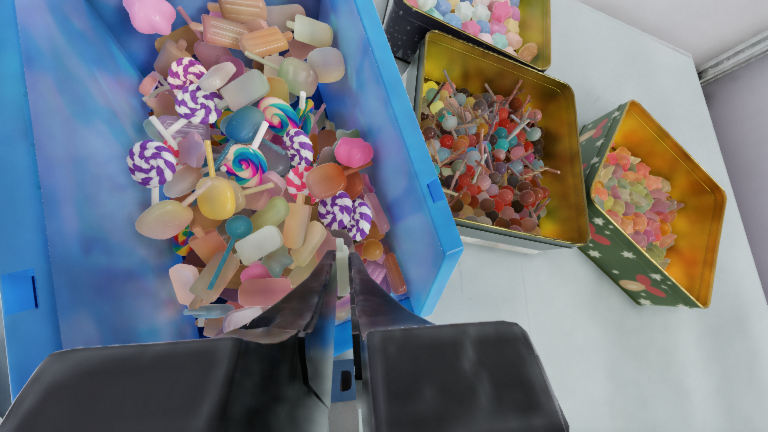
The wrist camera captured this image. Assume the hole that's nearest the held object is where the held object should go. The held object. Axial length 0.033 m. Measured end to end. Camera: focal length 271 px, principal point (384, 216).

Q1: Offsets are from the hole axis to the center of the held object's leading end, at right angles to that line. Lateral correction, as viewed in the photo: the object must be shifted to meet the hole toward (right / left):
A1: Left
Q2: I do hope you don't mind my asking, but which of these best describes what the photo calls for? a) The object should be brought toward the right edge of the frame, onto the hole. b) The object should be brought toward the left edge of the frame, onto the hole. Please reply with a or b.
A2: b
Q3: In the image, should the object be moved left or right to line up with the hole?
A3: Left
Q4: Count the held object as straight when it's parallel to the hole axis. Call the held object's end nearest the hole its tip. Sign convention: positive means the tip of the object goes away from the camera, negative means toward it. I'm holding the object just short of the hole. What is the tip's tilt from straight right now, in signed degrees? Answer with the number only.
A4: 9
